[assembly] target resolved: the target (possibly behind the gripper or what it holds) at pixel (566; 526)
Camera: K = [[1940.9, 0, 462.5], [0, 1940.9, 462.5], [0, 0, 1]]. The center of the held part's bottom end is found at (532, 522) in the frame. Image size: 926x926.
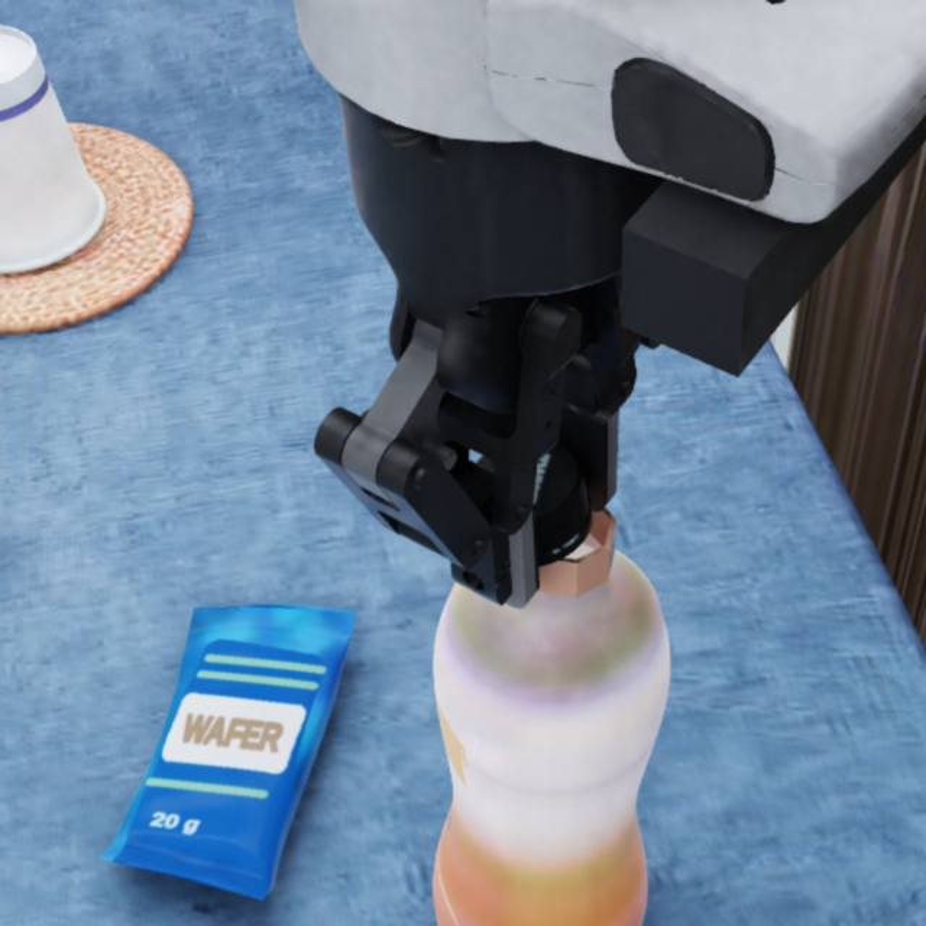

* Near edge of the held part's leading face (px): (530, 568)
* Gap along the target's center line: 3.7 mm
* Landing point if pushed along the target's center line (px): (532, 532)

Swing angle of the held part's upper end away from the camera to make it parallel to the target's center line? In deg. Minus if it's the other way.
-1

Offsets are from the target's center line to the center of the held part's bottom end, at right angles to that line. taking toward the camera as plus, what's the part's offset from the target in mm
+2.6 mm

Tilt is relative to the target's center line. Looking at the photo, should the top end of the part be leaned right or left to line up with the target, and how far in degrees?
Right, 10°
